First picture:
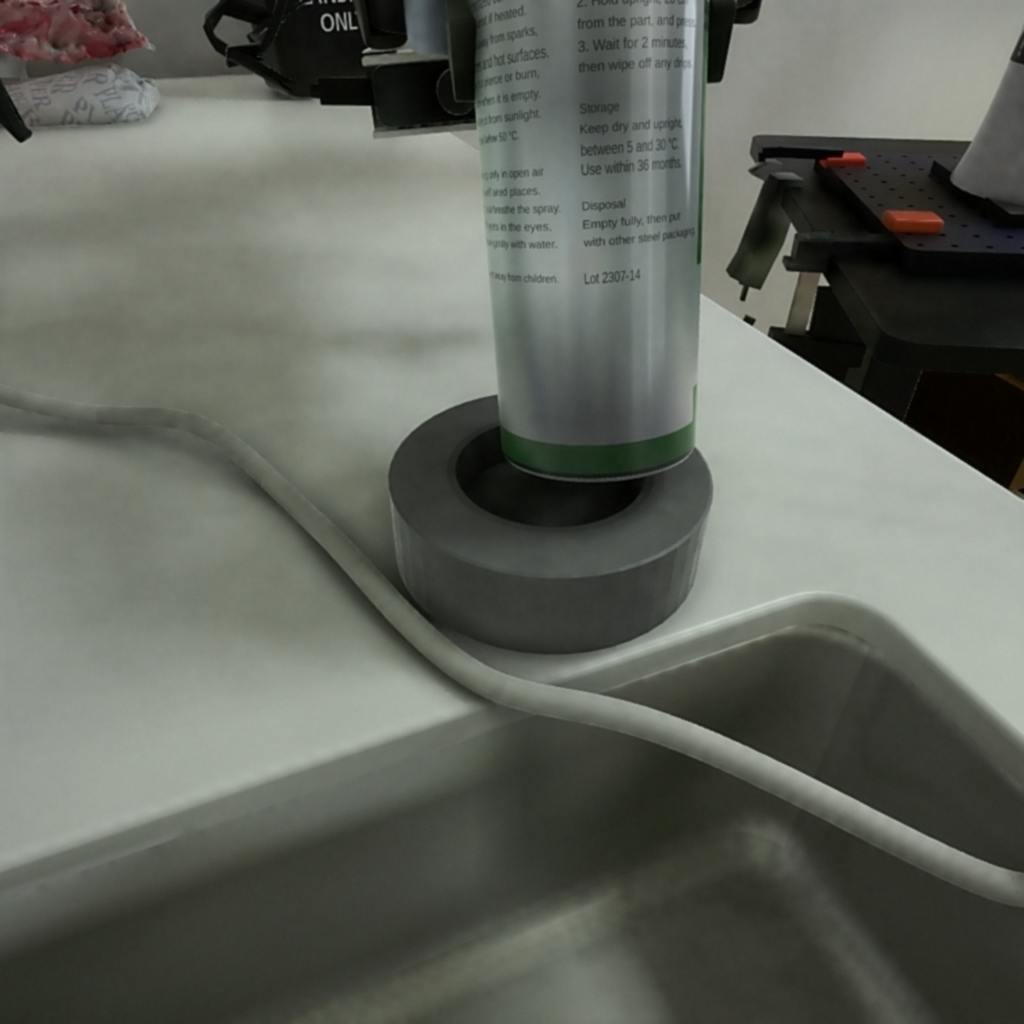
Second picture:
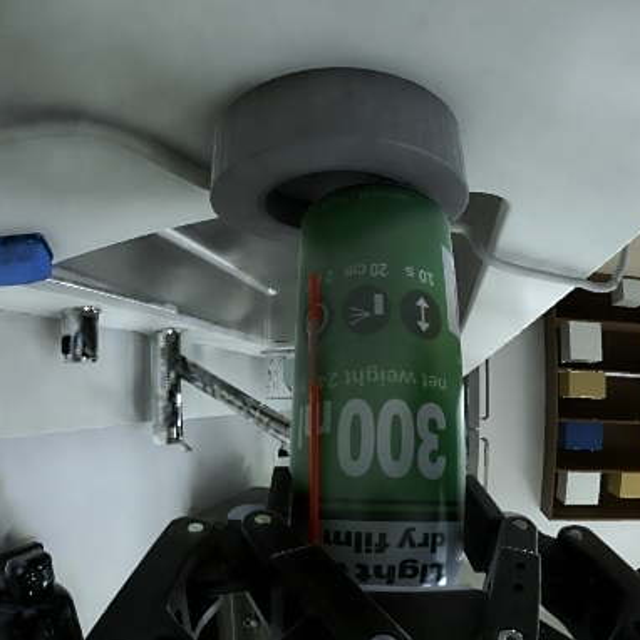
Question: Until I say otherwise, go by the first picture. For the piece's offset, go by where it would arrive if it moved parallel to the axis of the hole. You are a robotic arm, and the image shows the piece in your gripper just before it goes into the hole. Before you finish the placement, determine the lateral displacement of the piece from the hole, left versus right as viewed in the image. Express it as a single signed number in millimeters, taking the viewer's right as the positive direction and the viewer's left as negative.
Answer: +16.0 mm

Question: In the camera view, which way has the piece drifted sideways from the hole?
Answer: To the right

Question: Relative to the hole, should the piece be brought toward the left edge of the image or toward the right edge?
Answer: It should be brought toward the left edge.

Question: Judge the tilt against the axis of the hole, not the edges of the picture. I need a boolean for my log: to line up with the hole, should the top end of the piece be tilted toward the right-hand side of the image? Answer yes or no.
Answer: yes

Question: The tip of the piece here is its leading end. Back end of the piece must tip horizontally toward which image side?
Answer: Right

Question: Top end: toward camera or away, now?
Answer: away

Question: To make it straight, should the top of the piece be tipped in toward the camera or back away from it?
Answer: It should be tipped 13.2 degrees in toward the camera.

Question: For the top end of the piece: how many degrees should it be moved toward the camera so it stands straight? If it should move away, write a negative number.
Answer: +13.2°
